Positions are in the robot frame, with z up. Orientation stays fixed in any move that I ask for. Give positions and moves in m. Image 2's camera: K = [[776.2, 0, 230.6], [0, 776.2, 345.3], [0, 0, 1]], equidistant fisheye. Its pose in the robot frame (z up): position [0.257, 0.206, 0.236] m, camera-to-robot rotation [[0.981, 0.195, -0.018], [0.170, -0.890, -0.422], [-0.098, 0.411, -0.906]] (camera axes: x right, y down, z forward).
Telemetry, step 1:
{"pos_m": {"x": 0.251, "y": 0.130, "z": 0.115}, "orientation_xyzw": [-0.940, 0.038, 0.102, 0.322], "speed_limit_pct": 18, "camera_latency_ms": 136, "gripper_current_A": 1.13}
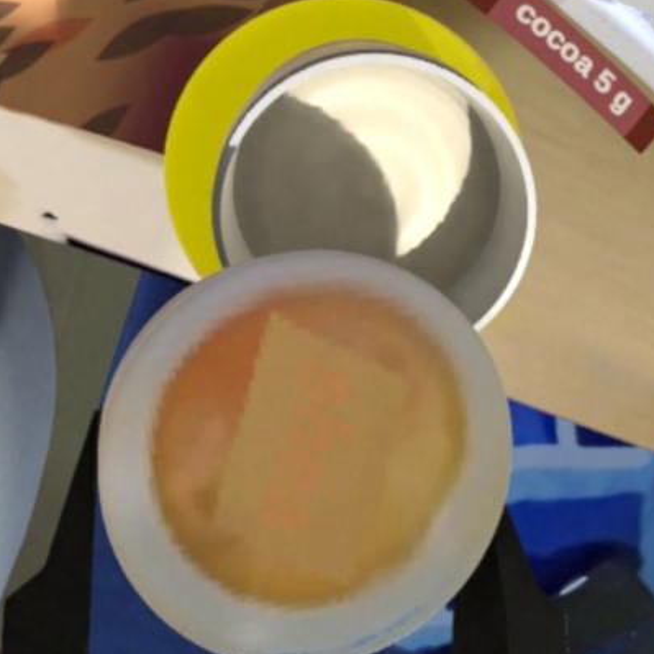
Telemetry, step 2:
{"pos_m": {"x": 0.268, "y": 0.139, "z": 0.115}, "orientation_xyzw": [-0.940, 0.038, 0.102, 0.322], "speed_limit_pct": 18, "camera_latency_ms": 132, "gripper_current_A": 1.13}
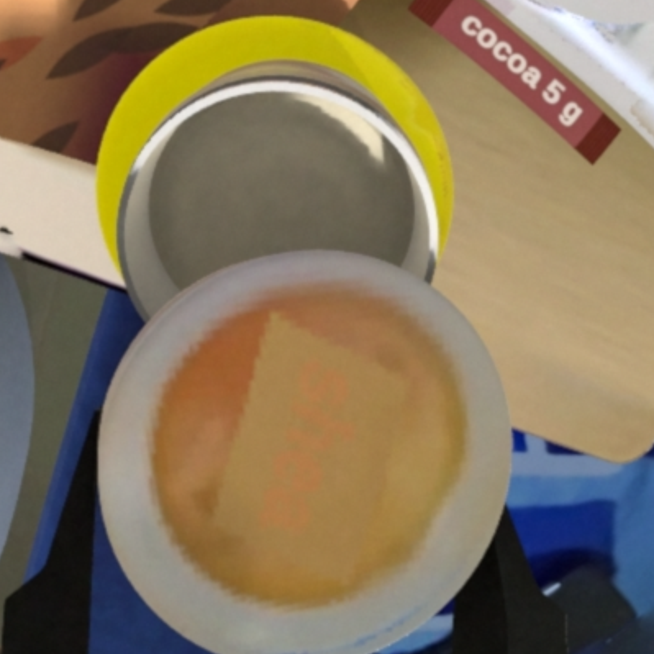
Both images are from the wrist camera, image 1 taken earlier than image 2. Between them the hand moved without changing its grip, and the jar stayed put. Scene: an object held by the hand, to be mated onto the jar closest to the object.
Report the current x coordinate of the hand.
0.268 m
